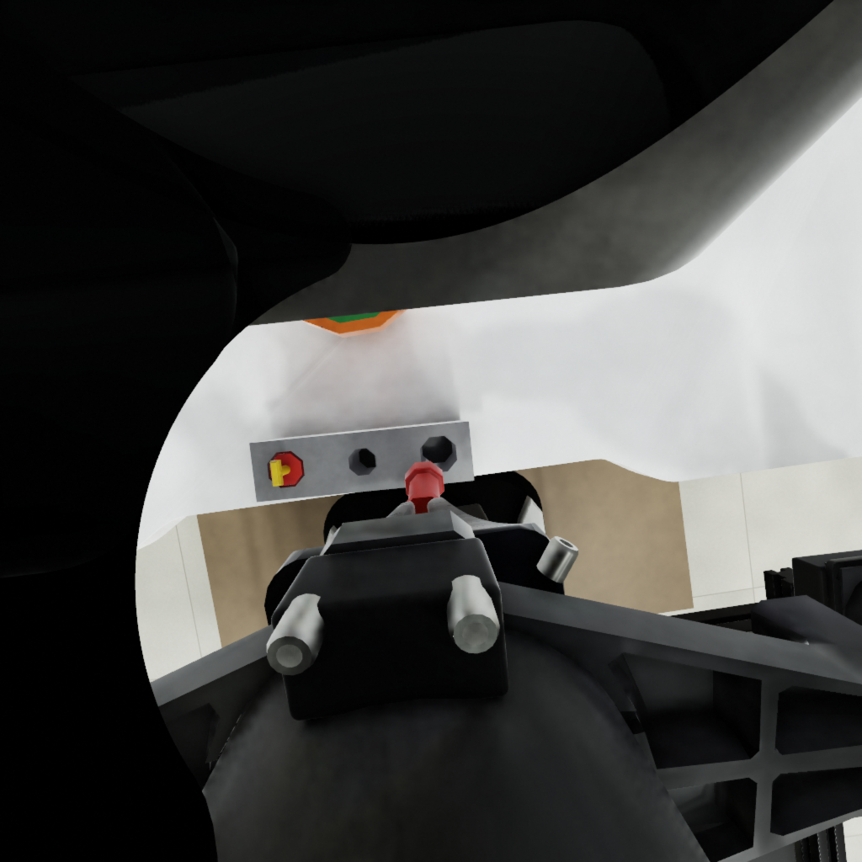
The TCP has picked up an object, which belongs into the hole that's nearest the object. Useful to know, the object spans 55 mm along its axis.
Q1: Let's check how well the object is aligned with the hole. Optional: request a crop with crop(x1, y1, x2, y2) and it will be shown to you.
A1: crop(370, 420, 510, 560)
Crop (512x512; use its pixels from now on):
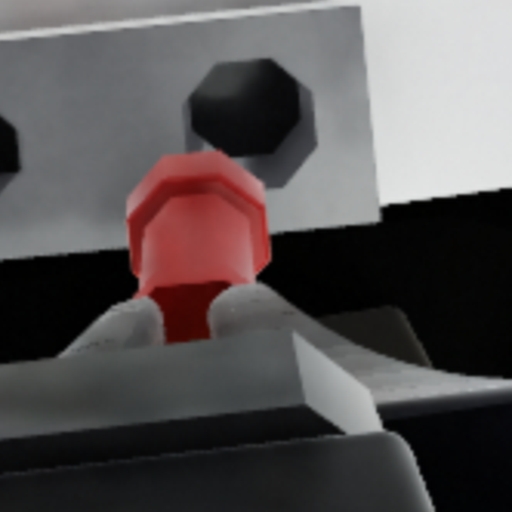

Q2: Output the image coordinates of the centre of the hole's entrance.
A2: (249, 125)

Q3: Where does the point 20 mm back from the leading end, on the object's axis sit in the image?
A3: (199, 277)

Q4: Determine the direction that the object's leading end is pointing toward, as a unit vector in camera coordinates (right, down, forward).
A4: [-0.02, -0.28, 0.96]

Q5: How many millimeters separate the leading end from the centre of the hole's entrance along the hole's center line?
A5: Unclear when looking along the axis: probably 14 to 35 mm. A side view would help.

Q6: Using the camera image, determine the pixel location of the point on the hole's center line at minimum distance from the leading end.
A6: (254, 147)

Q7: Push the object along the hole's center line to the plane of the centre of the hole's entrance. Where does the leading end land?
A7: (200, 182)

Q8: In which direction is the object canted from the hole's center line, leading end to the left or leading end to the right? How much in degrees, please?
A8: 1 degree left

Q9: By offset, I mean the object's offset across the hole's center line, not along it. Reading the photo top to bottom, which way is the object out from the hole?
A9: Toward the bottom

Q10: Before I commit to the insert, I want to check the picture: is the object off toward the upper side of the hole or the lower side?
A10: It's off toward the lower side in the picture.

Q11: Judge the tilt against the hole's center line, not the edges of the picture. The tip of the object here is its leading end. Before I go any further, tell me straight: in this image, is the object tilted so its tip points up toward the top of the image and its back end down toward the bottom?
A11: Yes
